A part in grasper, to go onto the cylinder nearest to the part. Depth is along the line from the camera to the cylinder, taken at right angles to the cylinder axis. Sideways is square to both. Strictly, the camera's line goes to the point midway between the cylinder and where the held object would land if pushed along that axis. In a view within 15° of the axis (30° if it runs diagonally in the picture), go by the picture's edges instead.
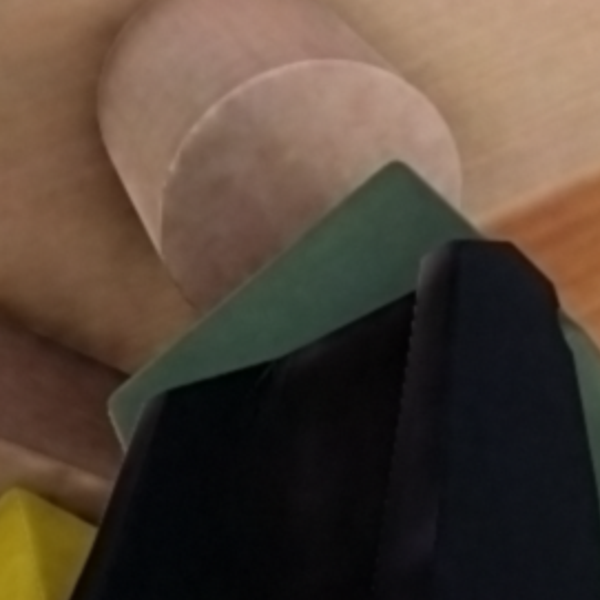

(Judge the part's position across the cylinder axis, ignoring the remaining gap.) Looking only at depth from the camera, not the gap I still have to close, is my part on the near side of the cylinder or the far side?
It's on the far side.
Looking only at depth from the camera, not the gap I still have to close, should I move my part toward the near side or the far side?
Toward the near side.
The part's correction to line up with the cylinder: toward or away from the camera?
Toward
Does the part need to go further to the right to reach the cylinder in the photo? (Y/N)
Y
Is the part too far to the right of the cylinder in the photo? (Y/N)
N
